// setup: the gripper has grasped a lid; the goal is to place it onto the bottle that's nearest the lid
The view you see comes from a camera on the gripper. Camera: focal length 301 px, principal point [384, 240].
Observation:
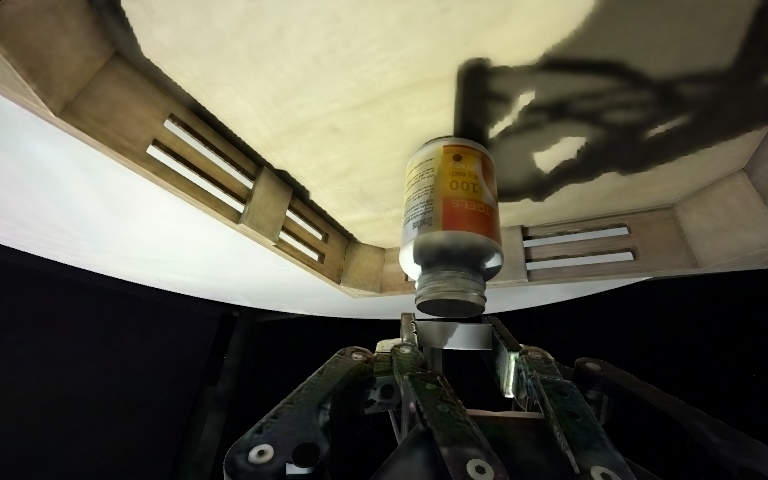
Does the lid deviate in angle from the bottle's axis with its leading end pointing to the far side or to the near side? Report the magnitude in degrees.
Near side, 13 degrees

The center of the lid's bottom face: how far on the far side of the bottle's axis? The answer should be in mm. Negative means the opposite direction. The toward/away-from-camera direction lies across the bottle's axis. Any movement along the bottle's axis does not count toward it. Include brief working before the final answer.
Leading end at [450, 322], bottle at [449, 309]
Gap along the axis ≈ 6.0 mm
Pushed straight on, it lands at [450, 311]
Its miss has a component of 1.7 px to the far side
Scale that way ≈ 0.55 px/mm
Offset = 1.7 / 0.55 = 3.1 mm
So: 3.1
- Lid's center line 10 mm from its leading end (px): [450, 343]
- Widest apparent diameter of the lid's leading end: 80 px
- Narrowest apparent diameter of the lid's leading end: 1 px
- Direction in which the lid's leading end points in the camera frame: [0.04, -0.96, 0.27]
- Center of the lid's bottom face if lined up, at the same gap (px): [450, 321]
